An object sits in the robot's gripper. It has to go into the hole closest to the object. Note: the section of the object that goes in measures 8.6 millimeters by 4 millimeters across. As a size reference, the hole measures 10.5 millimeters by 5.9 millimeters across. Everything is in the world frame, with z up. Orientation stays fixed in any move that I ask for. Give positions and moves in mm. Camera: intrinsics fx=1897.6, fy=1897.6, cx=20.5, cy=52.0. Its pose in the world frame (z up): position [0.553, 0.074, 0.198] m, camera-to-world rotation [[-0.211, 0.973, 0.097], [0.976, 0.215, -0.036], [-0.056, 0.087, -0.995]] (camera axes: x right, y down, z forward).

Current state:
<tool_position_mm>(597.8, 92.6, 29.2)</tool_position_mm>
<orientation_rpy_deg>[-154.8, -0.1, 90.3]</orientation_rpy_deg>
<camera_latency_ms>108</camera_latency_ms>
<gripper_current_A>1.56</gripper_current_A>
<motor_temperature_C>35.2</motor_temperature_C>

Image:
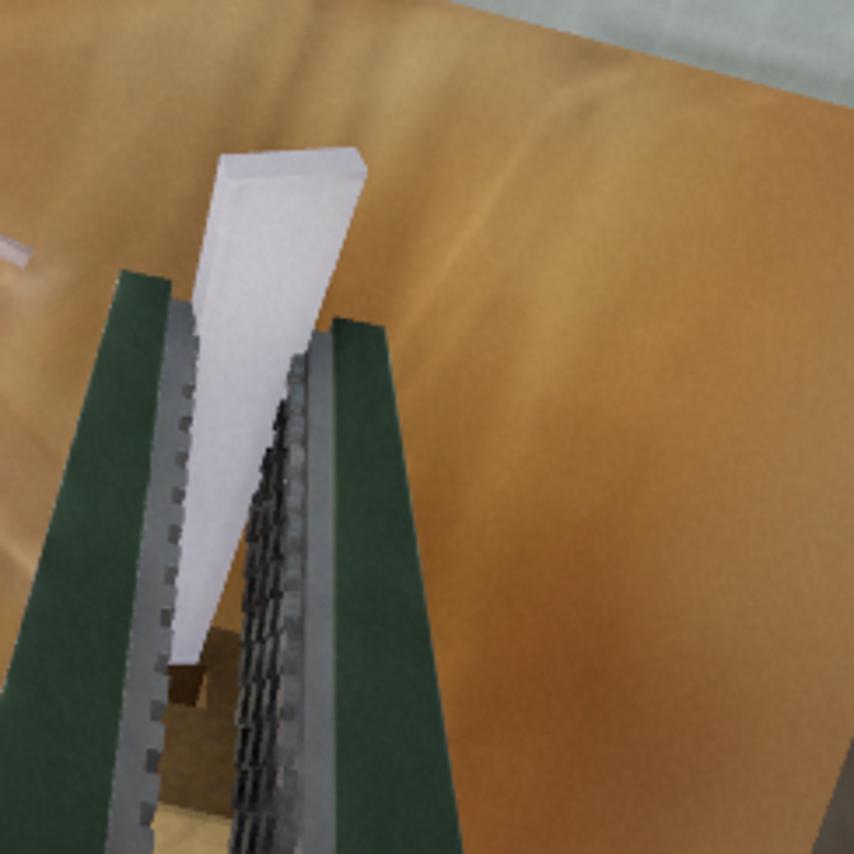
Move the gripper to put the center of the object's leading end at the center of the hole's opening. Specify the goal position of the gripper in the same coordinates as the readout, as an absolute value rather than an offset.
(599.4, 92.2, 31.3)
